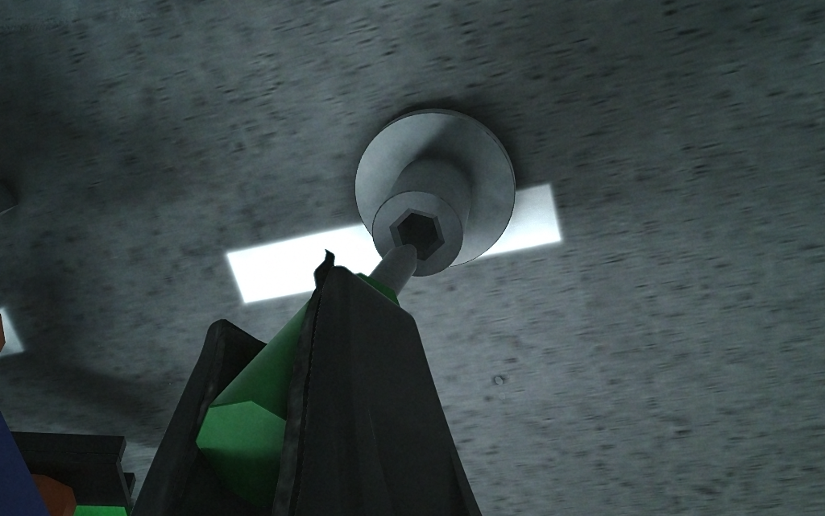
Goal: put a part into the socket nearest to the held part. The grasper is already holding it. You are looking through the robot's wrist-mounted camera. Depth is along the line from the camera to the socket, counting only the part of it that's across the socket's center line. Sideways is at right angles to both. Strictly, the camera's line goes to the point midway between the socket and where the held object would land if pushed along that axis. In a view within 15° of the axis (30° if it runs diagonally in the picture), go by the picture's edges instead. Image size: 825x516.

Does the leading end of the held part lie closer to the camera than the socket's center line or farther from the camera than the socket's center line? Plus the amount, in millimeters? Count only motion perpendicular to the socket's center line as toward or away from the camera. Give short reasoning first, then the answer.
Leading end at (410, 250), socket at (417, 234)
Gap along the axis ≈ 12.4 mm
Pushed straight in, it lands at (417, 231)
Its miss has a component of 3.6 px closer to the camera
Scale that way ≈ 3.91 px/mm
Offset = 3.6 / 3.91 = 0.9 mm
Final answer: Closer, 0.9 mm

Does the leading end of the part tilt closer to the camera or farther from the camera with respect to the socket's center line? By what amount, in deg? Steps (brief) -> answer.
Leading end at (410, 250)
50 mm back along its center line: (321, 367)
If it were straight, that would be at (362, 368)
The difference has a component of 15.0 px farther from the camera
At about 5.44 px/mm, that's 15.0 / 5.44 = 2.8 mm
Its rear end leans asin(2.8 / 50) = 3° that way, so its leading end points closer to the camera
Final answer: Closer, 3°

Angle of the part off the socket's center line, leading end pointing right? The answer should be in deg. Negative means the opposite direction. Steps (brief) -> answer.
Leading end at (410, 250)
50 mm back along its center line: (321, 367)
If it were straight, that would be at (362, 368)
The difference has a component of 38.3 px left
At about 6.47 px/mm, that's 38.3 / 6.47 = 5.9 mm
Its rear end leans asin(5.9 / 50) = 7° that way, so its leading end points right
Final answer: 7
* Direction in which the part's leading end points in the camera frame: [0.27, -0.37, 0.89]
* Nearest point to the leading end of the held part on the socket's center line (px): (409, 254)
